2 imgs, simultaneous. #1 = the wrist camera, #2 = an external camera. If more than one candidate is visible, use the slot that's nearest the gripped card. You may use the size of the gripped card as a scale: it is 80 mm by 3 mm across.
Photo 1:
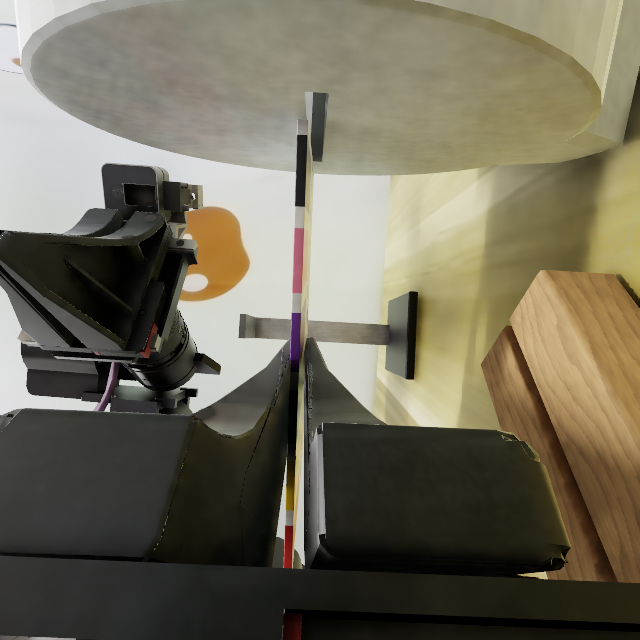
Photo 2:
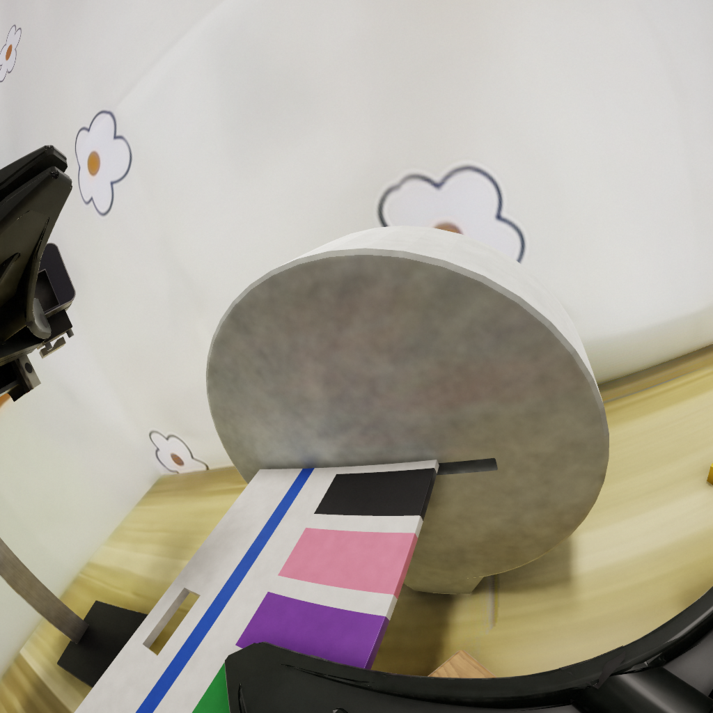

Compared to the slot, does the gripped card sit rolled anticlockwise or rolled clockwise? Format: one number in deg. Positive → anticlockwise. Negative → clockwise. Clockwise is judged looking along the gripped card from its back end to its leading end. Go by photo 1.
1
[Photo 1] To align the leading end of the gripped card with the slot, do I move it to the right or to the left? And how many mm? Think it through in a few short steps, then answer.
Leading end at (308, 151), slot at (316, 138)
Gap along the axis ≈ 1.0 mm
Pushed straight in, it lands at (308, 148)
Its miss has a component of 7.5 px to the left
Scale that way ≈ 2.83 px/mm
Offset = 7.5 / 2.83 = 2.7 mm
So: 2.7 mm right
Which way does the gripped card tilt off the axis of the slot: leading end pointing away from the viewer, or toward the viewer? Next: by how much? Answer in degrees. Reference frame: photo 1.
1° away
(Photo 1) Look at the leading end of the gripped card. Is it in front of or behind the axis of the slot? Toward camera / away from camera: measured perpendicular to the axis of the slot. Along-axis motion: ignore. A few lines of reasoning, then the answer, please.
Photo 1: leading end at (308, 151), slot at (316, 138)
Photo 2: leading end at (335, 469), slot at (380, 472)
Let g be the gap along the axis, d the offset away from photo 1's camera, and s the offset to the right in photo 1
s ≈ -2.7 mm
In photo 1 it looks 4.9 mm out along the axis: 0.97 g + 0.22 d = 4.9
In photo 2 it looks -15.4 mm across the axis (right is positive): -0.8 d + 0.6 s = -15.4
Solving: g = 1.1 mm, d = 17.2 mm
So: Behind
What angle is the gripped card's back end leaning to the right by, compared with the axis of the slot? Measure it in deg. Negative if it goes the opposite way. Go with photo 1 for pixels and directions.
1
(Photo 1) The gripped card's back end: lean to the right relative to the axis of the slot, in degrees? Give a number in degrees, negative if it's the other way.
1
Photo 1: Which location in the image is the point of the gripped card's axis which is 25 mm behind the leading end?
(305, 220)
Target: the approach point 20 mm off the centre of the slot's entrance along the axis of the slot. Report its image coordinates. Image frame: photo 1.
(312, 200)
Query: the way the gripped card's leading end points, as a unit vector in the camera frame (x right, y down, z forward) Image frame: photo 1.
[0.05, -0.98, -0.21]
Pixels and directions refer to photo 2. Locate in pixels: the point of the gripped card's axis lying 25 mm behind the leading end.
(306, 520)
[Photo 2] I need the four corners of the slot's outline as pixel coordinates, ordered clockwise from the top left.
(289, 468), (495, 457), (498, 470), (295, 478)
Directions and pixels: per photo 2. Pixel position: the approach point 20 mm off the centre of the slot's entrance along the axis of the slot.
(359, 515)
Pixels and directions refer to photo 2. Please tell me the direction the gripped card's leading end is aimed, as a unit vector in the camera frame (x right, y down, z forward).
[0.35, -0.48, 0.81]
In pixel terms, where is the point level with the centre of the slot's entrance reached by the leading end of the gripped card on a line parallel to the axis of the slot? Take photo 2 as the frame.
(336, 467)
